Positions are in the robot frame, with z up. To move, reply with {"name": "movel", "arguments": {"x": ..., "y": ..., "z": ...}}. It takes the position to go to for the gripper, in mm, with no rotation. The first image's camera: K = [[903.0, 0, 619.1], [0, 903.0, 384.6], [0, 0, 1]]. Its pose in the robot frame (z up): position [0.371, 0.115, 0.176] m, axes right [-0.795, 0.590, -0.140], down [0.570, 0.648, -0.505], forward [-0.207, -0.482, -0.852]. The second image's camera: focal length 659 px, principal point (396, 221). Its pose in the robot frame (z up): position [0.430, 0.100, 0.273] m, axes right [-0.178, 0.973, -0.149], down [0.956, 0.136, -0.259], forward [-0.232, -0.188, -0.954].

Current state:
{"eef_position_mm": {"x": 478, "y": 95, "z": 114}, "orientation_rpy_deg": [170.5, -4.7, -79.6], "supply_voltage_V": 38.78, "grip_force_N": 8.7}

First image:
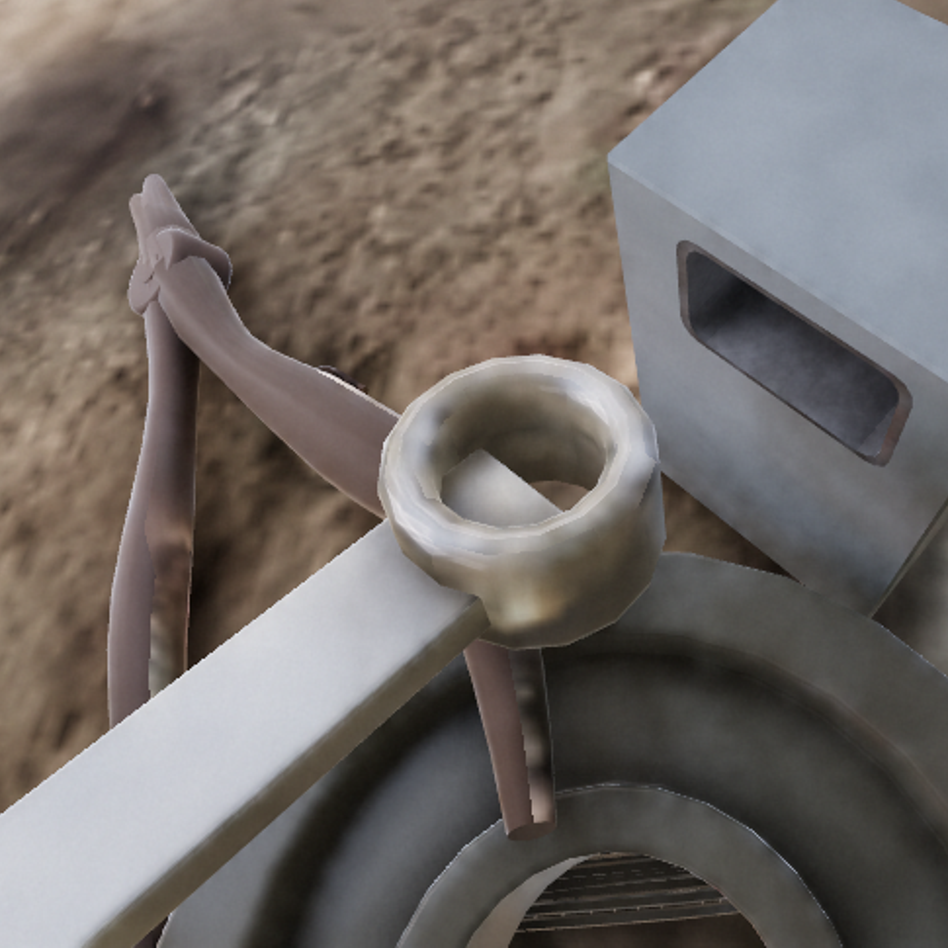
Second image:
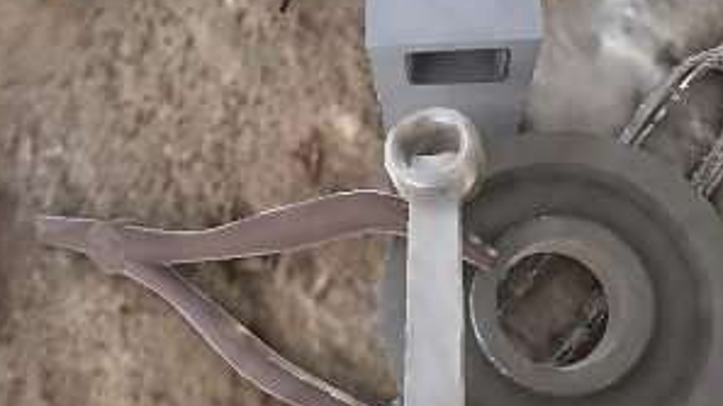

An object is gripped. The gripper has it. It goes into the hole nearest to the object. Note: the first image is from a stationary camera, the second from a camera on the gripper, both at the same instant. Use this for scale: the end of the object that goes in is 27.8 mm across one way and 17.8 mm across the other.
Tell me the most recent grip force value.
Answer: 8.7 N
